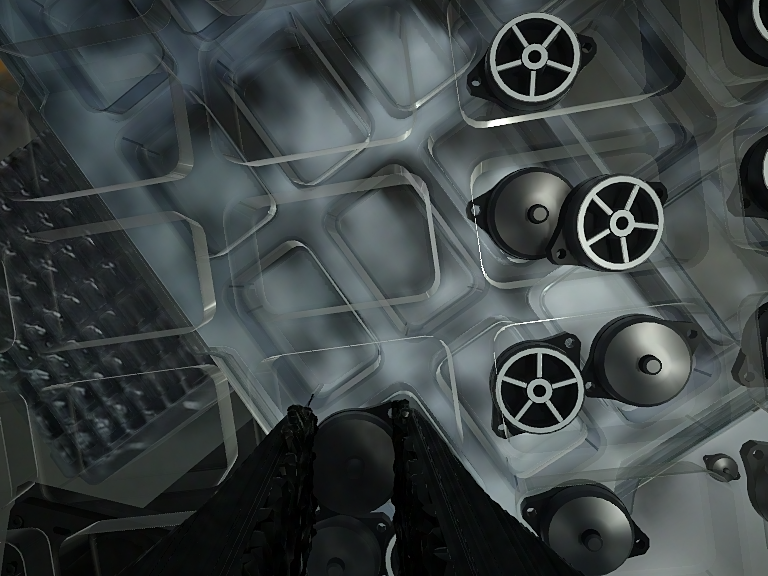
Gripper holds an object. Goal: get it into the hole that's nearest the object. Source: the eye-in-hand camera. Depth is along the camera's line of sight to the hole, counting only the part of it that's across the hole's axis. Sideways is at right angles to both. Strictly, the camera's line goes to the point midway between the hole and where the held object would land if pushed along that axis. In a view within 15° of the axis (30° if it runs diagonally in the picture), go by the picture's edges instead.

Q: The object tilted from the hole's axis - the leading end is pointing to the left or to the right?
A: left
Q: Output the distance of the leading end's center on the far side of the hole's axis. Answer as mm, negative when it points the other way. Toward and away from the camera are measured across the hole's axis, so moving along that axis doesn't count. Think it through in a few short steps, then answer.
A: Leading end at (354, 457), hole at (355, 410)
Gap along the axis ≈ 4.9 mm
Pushed straight in, it lands at (357, 449)
Its miss has a component of 33.6 px further from the camera
Scale that way ≈ 4.8 px/mm
Offset = 33.6 / 4.8 = 7.0 mm
So: 7.0
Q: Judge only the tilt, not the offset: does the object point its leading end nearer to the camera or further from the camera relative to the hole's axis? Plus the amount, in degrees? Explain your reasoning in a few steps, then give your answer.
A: Leading end at (354, 457)
10 mm back along its center line: (354, 471)
If it were straight, that would be at (345, 478)
The difference has a component of 10.0 px nearer to the camera
At about 5.54 px/mm, that's 10.0 / 5.54 = 1.8 mm
Its tail end leans asin(1.8 / 10) = 10° that way, so its leading end points further from the camera
So: further, 10°
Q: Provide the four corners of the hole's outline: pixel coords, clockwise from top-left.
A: (246, 359), (449, 332), (468, 463), (265, 485)
